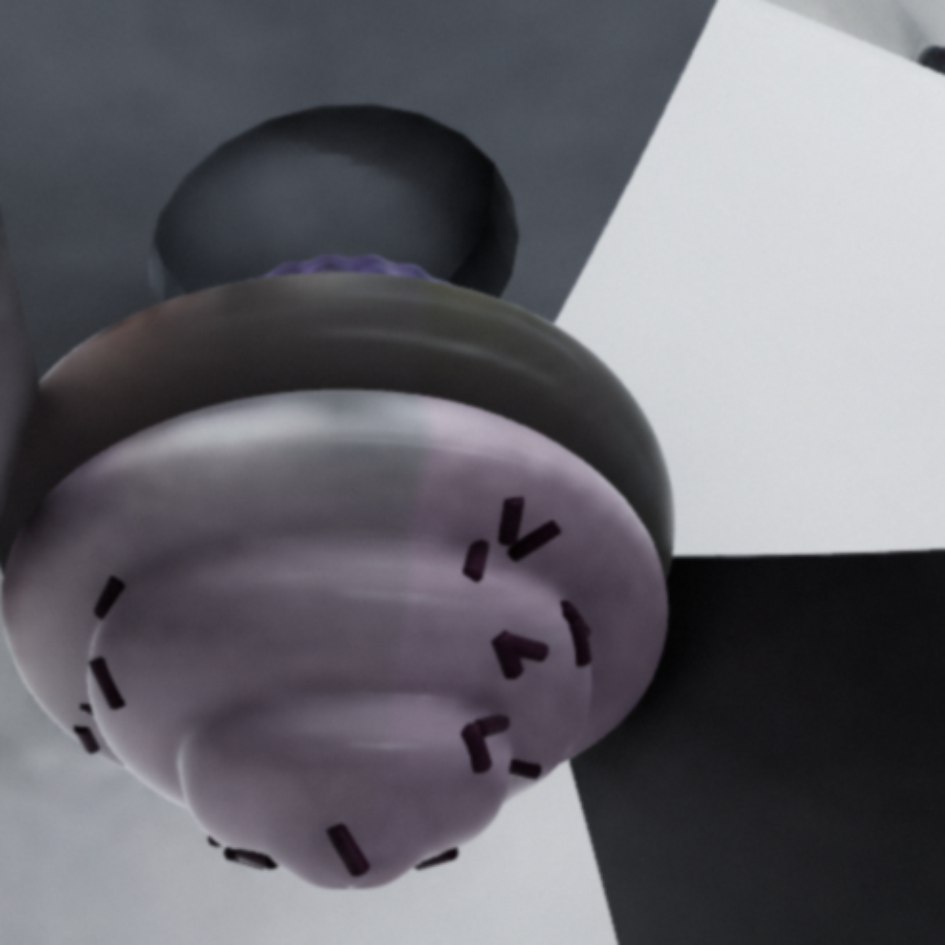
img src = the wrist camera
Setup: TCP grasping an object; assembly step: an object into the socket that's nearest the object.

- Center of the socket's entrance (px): x=336, y=265
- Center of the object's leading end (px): x=341, y=376
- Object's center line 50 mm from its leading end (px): x=351, y=848
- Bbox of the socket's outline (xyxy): [148, 104, 518, 397]
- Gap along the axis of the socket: 20 mm
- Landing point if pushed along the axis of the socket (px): x=316, y=248
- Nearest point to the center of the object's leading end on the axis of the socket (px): x=363, y=393
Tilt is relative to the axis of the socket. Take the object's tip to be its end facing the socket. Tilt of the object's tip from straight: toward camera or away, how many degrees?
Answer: Away, 7°
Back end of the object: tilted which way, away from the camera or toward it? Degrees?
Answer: Toward the camera, 7°
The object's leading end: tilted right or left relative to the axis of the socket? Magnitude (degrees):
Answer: Right, 5°
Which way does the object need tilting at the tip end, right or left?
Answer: Left
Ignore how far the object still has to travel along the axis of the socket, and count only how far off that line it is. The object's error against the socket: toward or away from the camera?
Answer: Toward
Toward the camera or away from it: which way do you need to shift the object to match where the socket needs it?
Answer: Away
